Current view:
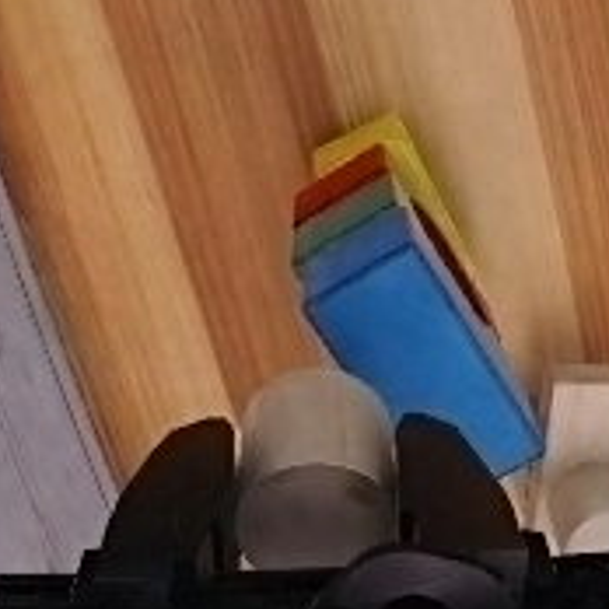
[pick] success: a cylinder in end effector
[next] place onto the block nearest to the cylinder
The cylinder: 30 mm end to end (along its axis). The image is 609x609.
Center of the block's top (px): (429, 385)
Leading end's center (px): (316, 429)
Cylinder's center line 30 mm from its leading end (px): (316, 529)
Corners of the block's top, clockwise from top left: (298, 309), (415, 241), (549, 455), (440, 514)
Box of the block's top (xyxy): [298, 241, 549, 514]
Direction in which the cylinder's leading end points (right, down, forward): [0.00, -0.48, 0.88]
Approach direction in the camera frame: [0.01, -0.39, 0.92]
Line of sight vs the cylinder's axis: 34.4°
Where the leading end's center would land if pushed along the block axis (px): (317, 366)

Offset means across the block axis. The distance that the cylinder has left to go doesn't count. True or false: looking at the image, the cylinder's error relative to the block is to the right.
False

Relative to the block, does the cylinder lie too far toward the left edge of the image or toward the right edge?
It lies too far toward the left edge.

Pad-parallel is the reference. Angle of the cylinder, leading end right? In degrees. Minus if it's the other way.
0.4

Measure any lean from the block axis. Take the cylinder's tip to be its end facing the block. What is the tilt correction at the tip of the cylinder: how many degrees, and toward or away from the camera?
6.1° away from the camera

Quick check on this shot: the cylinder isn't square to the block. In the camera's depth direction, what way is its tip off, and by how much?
Toward the camera, 6.1°

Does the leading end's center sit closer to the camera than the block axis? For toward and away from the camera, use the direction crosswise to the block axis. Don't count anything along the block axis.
Yes

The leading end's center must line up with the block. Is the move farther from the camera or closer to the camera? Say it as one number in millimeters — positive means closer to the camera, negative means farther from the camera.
-7.0
